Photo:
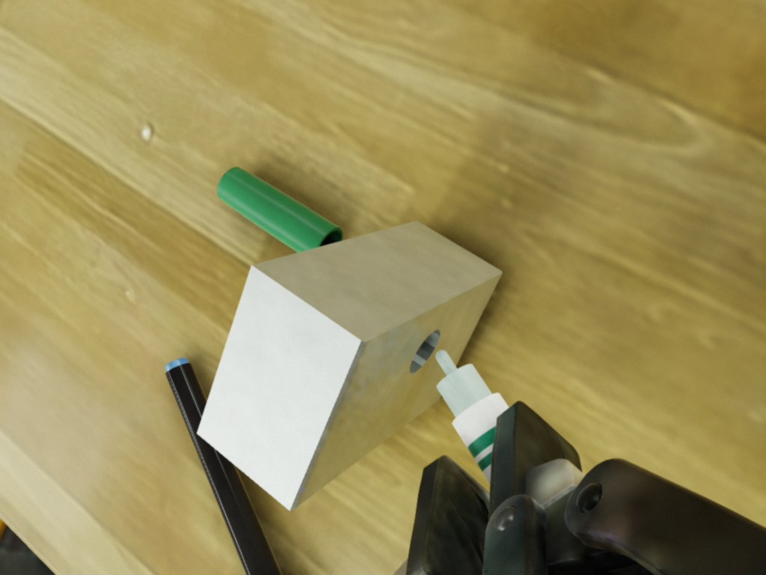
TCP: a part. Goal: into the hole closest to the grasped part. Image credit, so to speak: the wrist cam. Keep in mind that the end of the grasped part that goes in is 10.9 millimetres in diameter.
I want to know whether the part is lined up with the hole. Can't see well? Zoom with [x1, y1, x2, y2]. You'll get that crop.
[380, 270, 570, 460]
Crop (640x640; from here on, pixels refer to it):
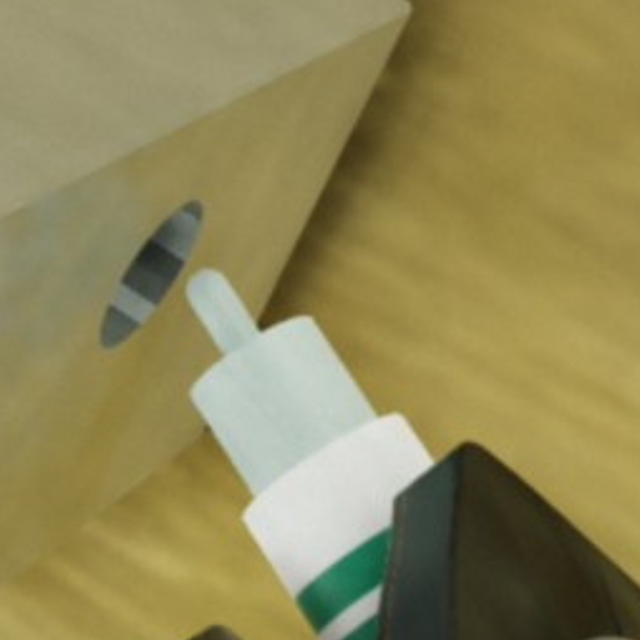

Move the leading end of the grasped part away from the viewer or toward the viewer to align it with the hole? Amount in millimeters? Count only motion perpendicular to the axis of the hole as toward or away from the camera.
0 mm

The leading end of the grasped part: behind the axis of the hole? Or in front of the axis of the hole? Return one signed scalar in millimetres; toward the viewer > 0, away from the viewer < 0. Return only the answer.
0

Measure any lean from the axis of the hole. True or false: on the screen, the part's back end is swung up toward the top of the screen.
False
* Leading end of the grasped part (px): [195, 272]
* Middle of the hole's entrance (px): [152, 274]
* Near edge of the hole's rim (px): [131, 261]
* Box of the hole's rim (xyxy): [99, 200, 202, 348]
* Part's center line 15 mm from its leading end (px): [302, 436]
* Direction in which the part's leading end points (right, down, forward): [-0.50, -0.78, 0.36]
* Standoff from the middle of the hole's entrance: 3 mm
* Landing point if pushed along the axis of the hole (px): [166, 253]
